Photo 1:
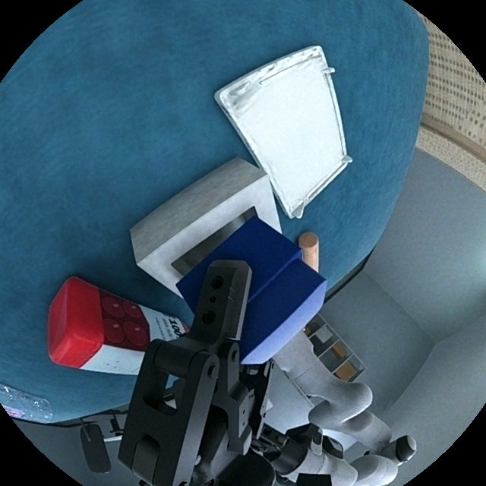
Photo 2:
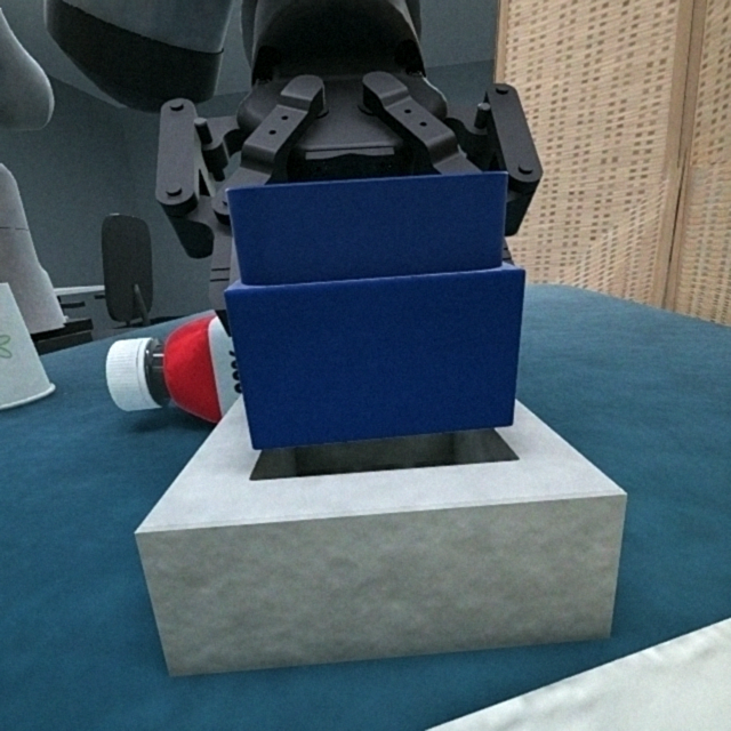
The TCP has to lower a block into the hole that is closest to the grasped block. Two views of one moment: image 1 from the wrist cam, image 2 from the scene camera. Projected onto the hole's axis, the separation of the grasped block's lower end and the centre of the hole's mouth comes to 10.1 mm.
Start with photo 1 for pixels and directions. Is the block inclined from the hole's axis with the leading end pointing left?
yes
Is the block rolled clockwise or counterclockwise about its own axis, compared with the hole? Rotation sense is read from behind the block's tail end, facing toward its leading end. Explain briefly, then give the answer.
Across its leading end, its midline runs from [200, 301] to [265, 242]
Matched to the hole, that would run from [199, 301] to [265, 243]
So it's rolled about 2° counterclockwise
Final answer: counterclockwise
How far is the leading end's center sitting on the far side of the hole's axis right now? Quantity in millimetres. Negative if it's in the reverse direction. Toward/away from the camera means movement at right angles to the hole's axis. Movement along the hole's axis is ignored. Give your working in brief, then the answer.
Photo 1: leading end at [233, 272], hole at [229, 260]
Photo 2: leading end at [372, 384], hole at [376, 417]
Let g be the gap along the axis, d the offset away from photo 1's camera, and s the offset to the right in photo 1
s ≈ -2.8 mm
In photo 1 it looks 8.3 mm out along the axis: 0.8 g + 0.59 d + 0.01 s = 8.3
In photo 2 it looks -0.5 mm across the axis (right is positive): -1.0 d + 0.06 s = -0.5
Solving: g = 10.2 mm, d = 0.3 mm
Final answer: 0.3
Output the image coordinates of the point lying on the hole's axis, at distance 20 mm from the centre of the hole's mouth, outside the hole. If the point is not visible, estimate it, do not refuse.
[243, 279]
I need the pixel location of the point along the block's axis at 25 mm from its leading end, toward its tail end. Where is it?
[255, 295]
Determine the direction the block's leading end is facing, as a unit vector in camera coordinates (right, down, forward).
[-0.61, -0.53, 0.59]
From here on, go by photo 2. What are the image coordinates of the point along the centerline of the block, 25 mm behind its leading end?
[368, 306]
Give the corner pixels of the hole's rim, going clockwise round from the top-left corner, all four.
[287, 391], [453, 380], [521, 460], [247, 481]
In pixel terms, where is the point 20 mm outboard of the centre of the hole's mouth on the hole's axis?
[372, 355]
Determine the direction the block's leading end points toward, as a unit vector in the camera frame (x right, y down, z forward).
[0.06, 0.93, 0.37]
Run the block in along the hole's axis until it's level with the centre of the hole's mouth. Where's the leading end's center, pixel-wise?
[374, 414]
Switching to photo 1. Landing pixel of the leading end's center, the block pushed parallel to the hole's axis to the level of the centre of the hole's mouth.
[226, 262]
